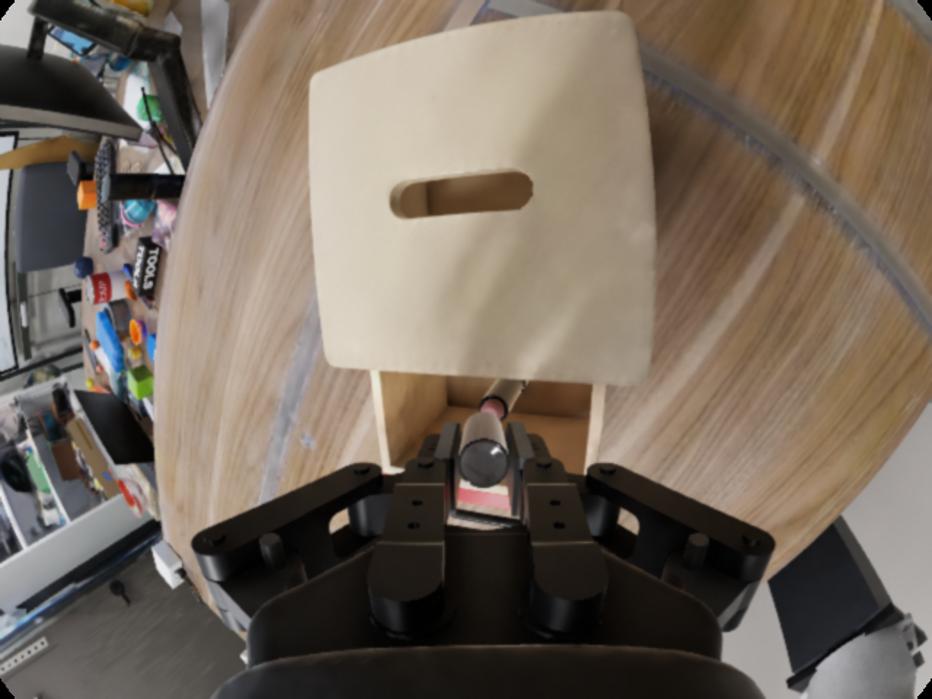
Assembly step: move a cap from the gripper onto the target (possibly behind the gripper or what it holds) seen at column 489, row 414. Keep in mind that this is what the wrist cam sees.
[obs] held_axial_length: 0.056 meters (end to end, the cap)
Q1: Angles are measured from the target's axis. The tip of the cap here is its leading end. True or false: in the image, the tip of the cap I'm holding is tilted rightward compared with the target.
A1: False
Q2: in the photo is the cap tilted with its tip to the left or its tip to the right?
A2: left
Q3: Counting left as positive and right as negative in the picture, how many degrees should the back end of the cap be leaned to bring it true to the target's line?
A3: 16.4°
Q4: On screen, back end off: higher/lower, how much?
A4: Higher, 15.3°
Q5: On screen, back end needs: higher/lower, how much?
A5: Lower, 15.3°
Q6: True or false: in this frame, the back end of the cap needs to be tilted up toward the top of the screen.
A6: False
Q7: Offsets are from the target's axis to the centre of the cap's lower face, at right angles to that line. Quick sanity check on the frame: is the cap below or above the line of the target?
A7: Below
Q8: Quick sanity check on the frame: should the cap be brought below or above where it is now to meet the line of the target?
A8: Above
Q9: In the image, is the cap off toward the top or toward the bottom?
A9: Bottom
